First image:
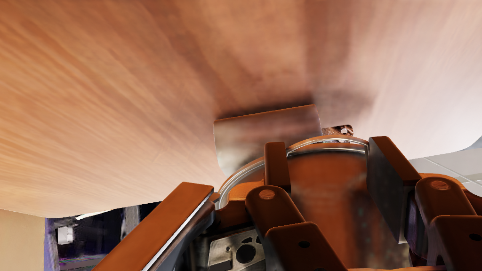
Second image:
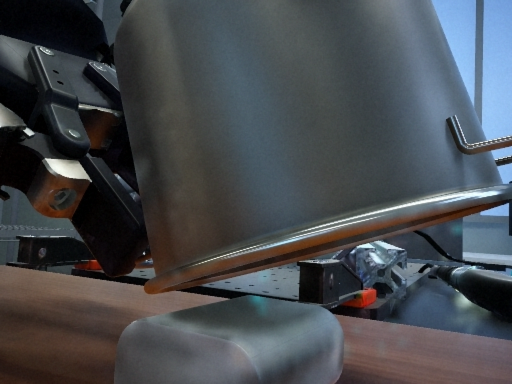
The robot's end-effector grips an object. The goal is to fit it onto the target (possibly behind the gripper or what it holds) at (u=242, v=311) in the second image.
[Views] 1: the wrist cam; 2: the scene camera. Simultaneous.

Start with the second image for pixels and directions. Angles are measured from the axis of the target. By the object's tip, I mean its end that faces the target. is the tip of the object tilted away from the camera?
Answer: no

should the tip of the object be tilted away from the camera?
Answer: yes

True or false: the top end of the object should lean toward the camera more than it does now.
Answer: True

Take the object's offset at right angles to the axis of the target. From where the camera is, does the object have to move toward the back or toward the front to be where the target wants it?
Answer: front

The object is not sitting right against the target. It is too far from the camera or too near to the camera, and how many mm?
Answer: Too far from the camera, by 8 mm.

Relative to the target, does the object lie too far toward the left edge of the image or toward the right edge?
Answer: It lies too far toward the right edge.

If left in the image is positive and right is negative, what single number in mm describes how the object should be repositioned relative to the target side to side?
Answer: +21 mm

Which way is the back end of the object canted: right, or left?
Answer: It's canted left.
